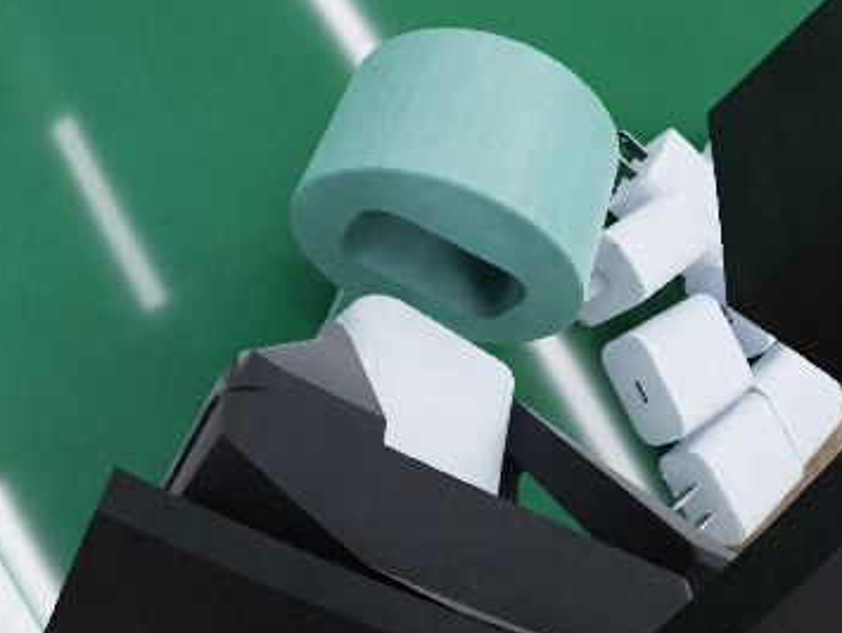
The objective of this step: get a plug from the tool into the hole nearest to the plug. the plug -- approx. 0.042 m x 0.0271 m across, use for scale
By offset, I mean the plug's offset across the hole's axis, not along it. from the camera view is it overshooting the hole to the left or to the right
to the right
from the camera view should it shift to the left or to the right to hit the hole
to the left
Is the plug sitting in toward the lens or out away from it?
out
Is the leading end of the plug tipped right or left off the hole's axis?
Left
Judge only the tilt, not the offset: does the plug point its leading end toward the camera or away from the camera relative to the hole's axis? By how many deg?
Away, 16°
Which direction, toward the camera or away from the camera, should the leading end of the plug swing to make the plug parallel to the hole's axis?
Toward
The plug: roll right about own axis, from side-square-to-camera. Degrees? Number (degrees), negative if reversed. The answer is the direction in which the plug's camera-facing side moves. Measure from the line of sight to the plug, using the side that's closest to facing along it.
26
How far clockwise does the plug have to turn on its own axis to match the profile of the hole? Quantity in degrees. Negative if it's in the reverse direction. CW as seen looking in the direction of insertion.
-7
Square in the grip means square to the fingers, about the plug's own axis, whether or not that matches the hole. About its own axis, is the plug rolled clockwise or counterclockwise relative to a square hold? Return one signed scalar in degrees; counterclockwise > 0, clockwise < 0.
-5
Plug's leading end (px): (419, 358)
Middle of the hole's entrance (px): (431, 268)
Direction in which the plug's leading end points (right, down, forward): [0.20, -0.75, 0.63]
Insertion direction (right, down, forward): [0.32, -0.87, 0.38]
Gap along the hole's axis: 22 mm
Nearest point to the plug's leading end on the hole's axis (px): (402, 348)
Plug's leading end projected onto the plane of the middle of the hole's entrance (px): (448, 278)
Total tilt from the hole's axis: 17°
